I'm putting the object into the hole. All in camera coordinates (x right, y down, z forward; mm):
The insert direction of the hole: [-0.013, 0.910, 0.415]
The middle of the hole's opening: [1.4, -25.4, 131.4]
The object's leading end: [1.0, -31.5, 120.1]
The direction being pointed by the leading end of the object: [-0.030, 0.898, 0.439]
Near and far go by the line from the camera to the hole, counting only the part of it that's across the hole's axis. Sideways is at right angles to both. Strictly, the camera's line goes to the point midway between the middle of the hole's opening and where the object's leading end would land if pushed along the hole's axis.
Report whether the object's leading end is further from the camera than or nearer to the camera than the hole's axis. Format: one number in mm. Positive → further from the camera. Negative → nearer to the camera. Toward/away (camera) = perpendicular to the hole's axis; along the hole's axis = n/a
-7.8
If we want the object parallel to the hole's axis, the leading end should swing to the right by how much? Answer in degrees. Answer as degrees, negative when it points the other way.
1
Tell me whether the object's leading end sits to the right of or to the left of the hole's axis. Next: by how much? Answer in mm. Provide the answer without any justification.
Left, 0.4 mm
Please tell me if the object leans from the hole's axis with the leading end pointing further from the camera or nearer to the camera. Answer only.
Further
